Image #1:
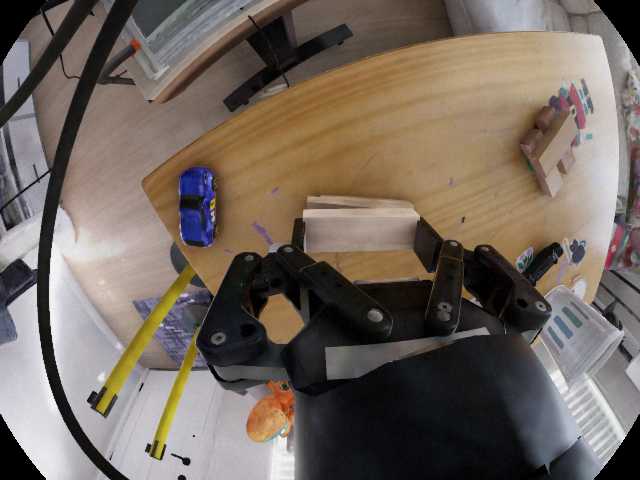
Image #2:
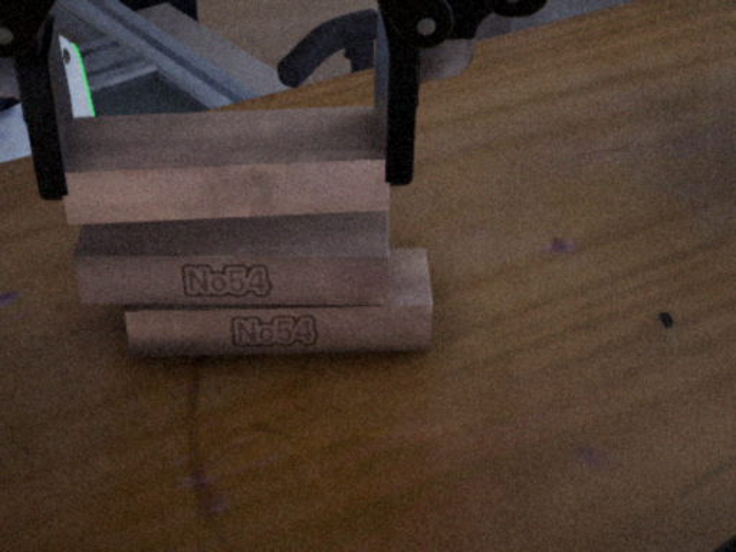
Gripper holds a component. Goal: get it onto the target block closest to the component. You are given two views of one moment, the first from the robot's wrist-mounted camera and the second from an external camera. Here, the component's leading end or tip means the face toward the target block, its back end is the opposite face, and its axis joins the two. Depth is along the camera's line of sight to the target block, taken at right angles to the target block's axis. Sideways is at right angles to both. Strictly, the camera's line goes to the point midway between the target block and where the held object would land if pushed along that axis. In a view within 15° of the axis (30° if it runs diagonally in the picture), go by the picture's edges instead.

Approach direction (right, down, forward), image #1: [-0.02, -0.44, 0.90]
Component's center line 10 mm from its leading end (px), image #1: [361, 231]
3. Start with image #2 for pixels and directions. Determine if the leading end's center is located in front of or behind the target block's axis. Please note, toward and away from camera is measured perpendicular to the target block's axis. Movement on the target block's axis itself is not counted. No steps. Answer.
Behind
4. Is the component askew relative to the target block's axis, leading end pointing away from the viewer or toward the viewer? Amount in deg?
Away, 1 deg
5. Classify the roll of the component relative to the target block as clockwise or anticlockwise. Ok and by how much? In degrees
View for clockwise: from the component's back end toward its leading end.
Anticlockwise, 6 deg
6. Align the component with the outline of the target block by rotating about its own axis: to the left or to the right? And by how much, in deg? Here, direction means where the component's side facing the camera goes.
Left, 6 deg
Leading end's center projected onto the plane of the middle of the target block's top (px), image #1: [356, 219]
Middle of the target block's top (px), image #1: [357, 222]
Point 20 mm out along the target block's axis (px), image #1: [362, 233]
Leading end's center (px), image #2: [229, 188]
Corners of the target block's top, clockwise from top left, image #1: [306, 200], [409, 211], [402, 241], [303, 233]
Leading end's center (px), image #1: [359, 225]
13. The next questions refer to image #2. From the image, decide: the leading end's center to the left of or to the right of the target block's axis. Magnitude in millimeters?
Left, 0.6 mm
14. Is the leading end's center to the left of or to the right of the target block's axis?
Left
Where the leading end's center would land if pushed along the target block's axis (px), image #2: [232, 223]
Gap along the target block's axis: 10.0 mm
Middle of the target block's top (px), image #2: [235, 227]
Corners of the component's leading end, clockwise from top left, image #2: [75, 168], [378, 155], [389, 210], [66, 225]
